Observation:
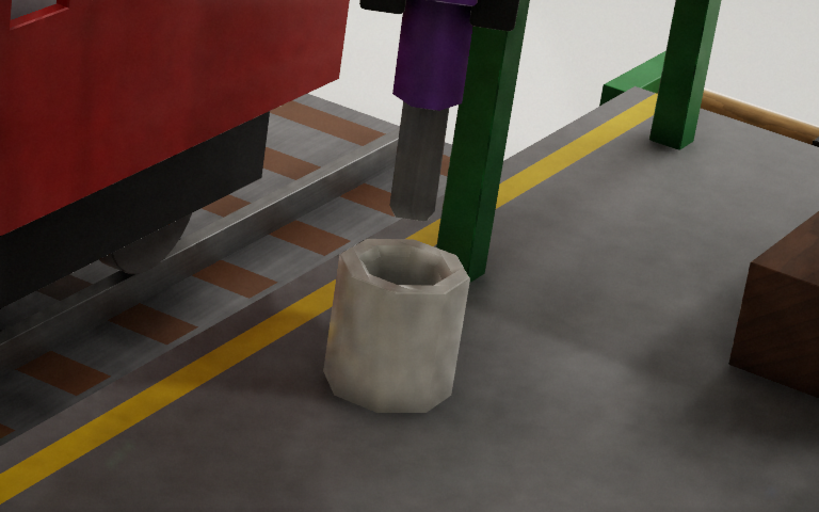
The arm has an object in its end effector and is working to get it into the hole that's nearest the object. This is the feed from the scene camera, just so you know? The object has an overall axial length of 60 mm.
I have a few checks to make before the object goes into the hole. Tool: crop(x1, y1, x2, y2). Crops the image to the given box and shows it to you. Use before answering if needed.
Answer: crop(260, 10, 590, 340)
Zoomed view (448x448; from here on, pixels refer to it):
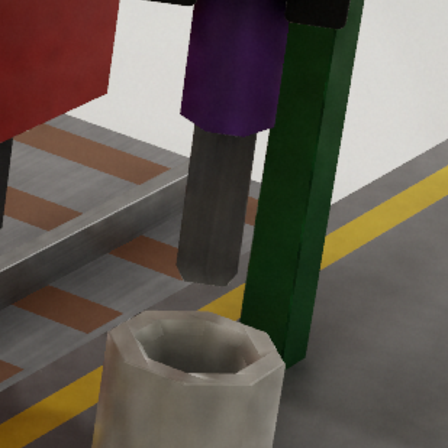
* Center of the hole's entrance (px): (196, 346)
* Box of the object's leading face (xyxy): [178, 257, 233, 291]
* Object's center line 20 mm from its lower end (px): (224, 140)
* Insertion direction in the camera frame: [-0.14, 0.90, 0.42]
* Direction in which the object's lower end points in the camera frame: [-0.11, 0.84, 0.53]
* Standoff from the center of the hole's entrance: 10.7 mm
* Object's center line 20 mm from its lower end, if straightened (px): (227, 133)
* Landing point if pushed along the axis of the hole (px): (195, 348)
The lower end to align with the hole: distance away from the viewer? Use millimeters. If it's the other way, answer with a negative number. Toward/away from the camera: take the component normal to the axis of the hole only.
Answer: 0.7
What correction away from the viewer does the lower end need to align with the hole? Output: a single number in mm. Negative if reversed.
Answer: 0.7
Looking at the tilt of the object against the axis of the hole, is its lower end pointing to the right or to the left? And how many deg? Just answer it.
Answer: 1° right
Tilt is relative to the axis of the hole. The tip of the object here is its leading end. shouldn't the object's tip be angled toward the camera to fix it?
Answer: yes
